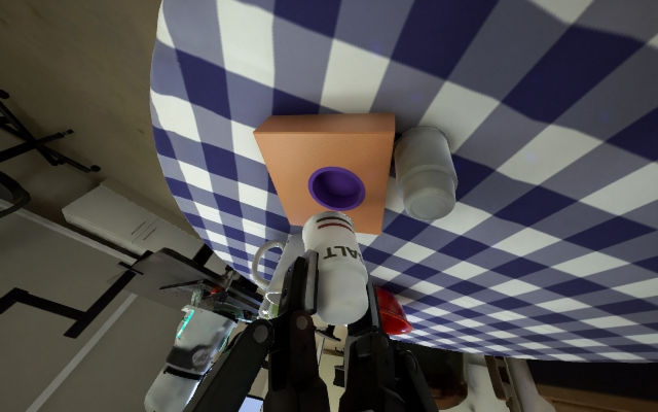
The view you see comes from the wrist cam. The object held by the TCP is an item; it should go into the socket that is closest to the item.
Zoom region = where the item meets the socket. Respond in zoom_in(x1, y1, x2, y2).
zoom_in(250, 100, 490, 340)
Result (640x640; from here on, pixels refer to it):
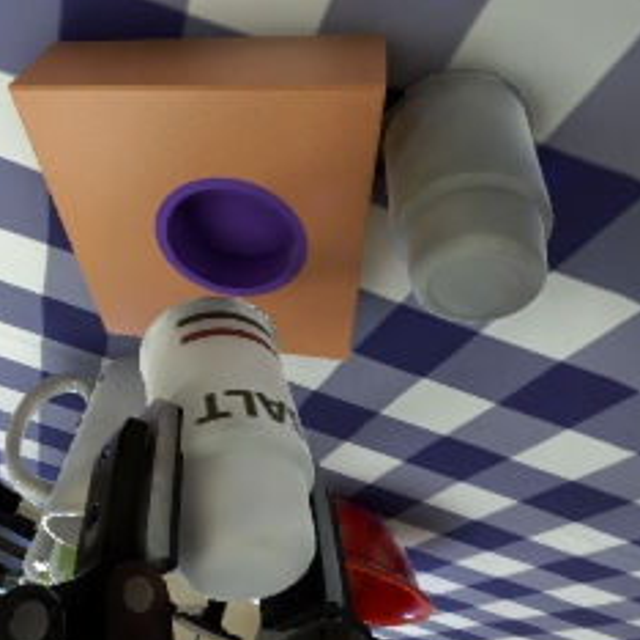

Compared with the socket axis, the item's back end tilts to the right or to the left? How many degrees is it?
Right, 16°

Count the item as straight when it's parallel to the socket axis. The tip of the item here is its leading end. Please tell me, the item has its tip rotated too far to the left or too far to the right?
Too far to the left.

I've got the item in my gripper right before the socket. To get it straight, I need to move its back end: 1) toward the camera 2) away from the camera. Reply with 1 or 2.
2

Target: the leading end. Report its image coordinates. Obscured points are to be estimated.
(209, 353)

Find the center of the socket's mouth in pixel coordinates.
(229, 243)

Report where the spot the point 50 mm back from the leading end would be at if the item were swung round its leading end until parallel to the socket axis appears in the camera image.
(166, 509)

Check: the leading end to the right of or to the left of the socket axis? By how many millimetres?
Right, 4.1 mm

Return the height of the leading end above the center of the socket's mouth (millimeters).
37.8 mm

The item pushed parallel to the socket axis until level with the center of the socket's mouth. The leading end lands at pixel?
(232, 271)

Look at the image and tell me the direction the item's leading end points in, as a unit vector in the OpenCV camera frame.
[-0.12, -0.51, 0.85]

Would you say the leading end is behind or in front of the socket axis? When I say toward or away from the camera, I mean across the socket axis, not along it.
Behind

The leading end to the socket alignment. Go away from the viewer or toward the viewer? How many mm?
Toward, 13.3 mm
